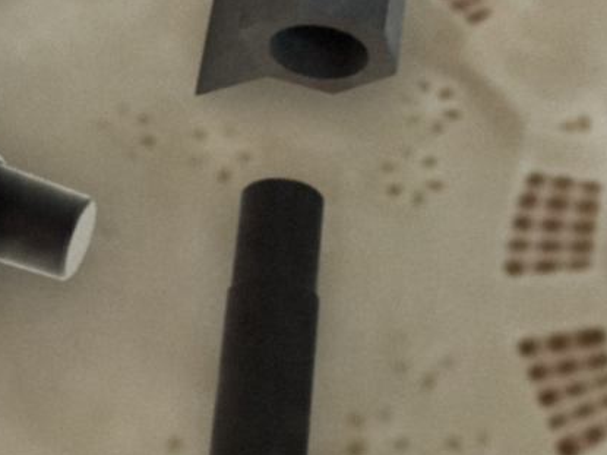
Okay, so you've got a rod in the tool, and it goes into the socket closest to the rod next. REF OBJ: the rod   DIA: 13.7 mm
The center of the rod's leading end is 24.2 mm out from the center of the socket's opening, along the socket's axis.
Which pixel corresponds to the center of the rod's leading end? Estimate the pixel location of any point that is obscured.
(282, 195)
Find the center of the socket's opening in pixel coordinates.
(318, 53)
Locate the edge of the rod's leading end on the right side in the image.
(324, 199)
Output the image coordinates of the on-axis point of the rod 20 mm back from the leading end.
(271, 318)
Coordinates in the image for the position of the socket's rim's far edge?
(314, 78)
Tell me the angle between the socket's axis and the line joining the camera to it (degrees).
59.3
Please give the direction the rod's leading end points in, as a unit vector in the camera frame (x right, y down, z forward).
[0.09, -0.92, 0.39]
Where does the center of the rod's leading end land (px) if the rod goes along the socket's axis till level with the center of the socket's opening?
(304, 58)
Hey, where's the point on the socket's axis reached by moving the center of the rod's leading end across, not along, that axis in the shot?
(297, 191)
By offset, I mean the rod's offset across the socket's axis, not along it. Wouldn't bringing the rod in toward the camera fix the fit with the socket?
Yes
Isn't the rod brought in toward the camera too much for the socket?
No
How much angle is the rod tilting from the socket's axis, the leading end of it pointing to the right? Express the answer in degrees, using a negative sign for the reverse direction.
-3.1
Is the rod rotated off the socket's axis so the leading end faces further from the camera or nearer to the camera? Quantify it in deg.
0.8 degrees further
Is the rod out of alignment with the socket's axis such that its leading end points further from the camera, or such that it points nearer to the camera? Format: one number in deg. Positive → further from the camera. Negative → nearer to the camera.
0.8
